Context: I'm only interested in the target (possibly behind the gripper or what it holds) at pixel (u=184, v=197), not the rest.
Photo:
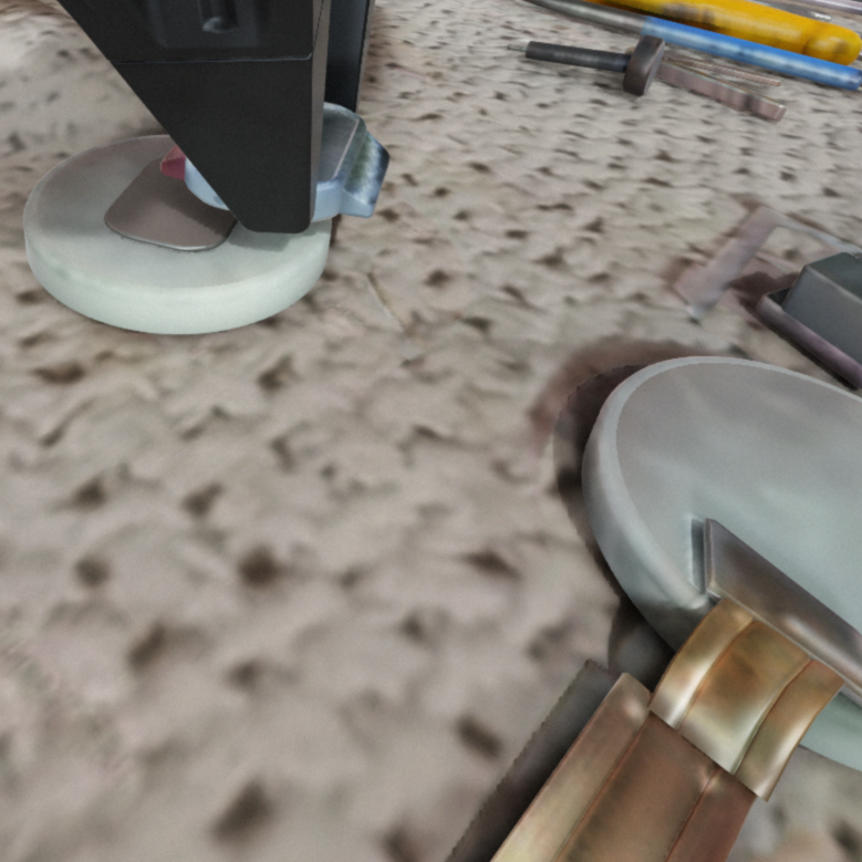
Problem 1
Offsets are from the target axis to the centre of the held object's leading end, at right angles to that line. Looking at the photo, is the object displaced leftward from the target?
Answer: No

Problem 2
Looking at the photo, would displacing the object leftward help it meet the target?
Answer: Yes
